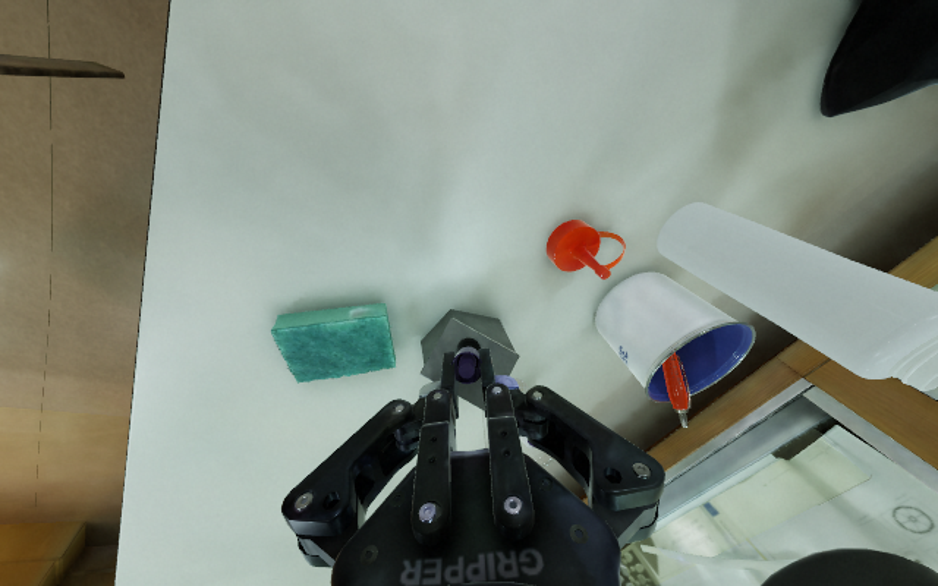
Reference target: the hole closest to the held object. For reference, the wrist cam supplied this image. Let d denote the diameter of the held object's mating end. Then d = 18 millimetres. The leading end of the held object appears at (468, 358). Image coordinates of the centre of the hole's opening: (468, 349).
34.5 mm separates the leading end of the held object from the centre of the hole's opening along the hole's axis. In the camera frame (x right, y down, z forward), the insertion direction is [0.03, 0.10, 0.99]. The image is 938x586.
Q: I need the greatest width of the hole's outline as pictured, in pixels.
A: 25 px
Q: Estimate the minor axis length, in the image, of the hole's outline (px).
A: 24 px
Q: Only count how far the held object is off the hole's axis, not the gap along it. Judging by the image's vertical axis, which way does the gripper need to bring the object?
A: Up
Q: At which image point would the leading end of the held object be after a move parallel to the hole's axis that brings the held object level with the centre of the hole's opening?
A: (469, 352)
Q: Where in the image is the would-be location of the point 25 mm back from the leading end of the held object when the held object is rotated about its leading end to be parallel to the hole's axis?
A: (467, 363)
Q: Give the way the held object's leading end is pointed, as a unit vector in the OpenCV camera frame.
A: [0.04, -0.03, 1.00]
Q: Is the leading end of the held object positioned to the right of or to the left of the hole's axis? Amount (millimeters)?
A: Right, 1.0 mm
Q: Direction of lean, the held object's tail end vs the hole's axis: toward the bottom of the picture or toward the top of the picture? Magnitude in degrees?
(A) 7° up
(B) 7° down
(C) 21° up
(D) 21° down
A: B
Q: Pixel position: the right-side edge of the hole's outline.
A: (480, 350)
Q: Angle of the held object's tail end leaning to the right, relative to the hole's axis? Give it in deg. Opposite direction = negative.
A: 0
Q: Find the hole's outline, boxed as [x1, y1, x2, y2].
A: [456, 337, 480, 362]
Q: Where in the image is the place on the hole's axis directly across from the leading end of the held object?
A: (466, 355)
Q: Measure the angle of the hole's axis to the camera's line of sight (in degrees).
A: 6°
